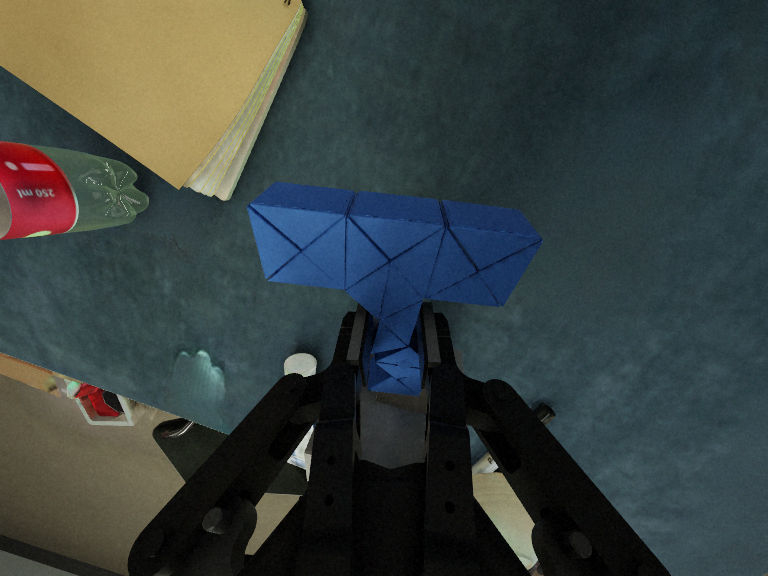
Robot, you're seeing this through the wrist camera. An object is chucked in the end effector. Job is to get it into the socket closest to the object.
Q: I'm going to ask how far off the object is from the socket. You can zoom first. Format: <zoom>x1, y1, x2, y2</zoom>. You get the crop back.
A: <zoom>190, 140, 560, 510</zoom>
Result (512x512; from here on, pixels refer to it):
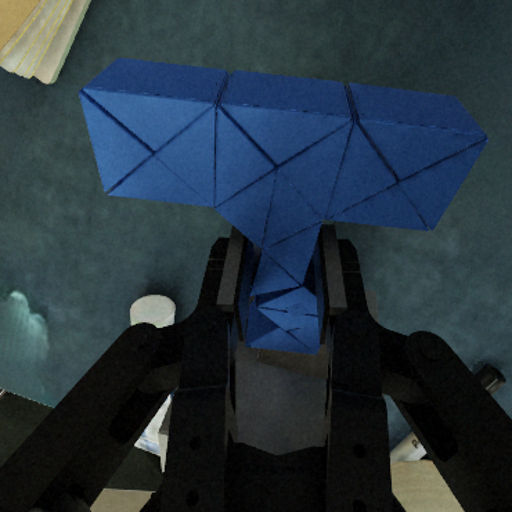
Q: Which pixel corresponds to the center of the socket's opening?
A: (305, 325)
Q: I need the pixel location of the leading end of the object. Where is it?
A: (284, 308)
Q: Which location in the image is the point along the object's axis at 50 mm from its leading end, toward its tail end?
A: (299, 241)
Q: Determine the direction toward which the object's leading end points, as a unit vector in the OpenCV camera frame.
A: [-0.09, 0.75, 0.66]
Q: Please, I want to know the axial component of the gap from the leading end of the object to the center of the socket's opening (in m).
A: 0.0066 m
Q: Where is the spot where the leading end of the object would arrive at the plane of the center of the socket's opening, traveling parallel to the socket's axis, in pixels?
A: (282, 316)
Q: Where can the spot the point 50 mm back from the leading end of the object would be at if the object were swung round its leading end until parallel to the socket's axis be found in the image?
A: (303, 233)
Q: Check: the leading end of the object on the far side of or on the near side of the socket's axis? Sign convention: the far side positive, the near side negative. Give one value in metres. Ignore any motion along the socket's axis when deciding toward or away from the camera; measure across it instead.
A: +0.0011
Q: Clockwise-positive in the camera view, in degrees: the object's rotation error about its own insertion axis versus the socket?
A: -8°
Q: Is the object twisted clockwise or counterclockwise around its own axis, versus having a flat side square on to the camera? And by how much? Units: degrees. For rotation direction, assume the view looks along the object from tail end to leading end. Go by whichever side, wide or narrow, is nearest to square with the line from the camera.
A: Counterclockwise, 10°
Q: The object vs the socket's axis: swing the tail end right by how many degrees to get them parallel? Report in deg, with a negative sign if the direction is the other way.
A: +1
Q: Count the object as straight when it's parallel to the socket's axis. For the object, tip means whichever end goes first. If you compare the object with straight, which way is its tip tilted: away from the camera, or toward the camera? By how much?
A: Away from the camera, 6 degrees
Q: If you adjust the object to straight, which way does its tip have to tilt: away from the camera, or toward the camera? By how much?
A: Toward the camera, 6 degrees
